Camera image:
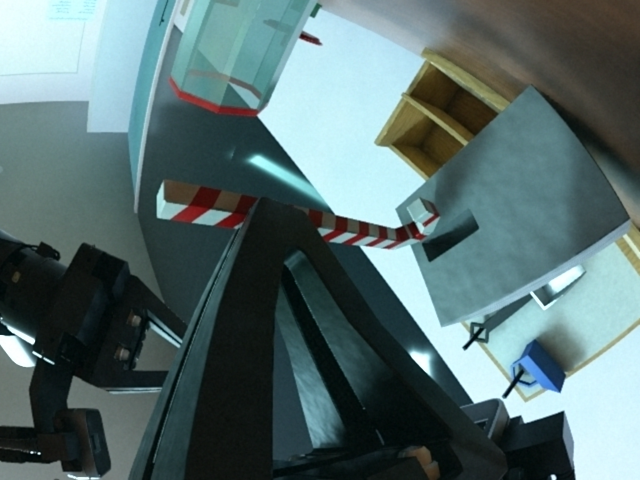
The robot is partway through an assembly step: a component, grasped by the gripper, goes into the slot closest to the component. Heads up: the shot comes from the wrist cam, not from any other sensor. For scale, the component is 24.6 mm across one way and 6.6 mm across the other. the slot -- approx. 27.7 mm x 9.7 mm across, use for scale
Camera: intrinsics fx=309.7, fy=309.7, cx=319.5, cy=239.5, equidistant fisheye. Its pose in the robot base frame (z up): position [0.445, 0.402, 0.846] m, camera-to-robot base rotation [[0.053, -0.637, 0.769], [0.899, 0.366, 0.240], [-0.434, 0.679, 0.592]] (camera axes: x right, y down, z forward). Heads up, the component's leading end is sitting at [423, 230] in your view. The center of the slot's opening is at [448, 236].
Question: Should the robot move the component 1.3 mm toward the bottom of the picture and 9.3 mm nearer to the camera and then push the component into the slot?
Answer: No. Tilt the component's rear end 4 degrees toward the bottom of the picture and 9 degrees further from the camera, pivoting on its leading end. Twist it 3 degrees clockwise, as seen from its rear end. Then make that move, and push it straight in.
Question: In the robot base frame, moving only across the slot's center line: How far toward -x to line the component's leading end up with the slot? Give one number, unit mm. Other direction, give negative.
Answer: +7.1
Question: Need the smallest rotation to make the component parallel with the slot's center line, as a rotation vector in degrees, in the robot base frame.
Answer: [-8, 4, 4]
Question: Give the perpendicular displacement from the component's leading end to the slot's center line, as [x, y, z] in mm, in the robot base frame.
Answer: [-7.1, 3.4, -5.1]
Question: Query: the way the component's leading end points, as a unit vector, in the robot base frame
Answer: [0.49, 0.86, 0.15]
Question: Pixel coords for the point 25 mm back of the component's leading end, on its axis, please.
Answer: [388, 221]
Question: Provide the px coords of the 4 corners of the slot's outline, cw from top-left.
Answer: [421, 243], [469, 207], [480, 228], [429, 263]
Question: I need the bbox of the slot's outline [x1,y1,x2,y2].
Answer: [421, 207, 480, 263]
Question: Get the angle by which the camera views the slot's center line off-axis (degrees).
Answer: 33
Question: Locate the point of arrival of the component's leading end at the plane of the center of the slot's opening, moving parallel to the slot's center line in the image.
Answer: [431, 231]
